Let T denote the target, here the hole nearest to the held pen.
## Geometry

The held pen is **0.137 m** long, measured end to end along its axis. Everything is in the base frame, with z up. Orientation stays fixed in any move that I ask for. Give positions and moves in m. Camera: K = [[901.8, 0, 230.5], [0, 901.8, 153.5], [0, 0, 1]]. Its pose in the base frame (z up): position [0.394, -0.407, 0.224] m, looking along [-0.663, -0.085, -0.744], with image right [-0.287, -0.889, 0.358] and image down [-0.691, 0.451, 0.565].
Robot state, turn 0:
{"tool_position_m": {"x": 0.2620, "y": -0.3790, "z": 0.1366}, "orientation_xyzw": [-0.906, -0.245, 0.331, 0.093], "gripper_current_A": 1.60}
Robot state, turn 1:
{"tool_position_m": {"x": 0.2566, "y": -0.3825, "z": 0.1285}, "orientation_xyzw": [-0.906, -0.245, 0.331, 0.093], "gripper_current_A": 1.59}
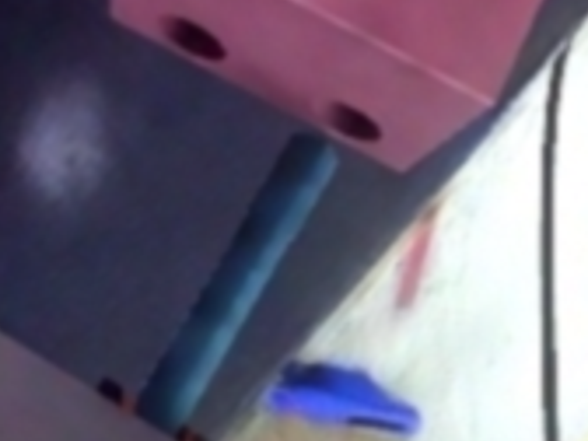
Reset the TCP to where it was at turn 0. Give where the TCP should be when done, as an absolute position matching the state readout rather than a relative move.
{"x": 0.2620, "y": -0.3790, "z": 0.1366}
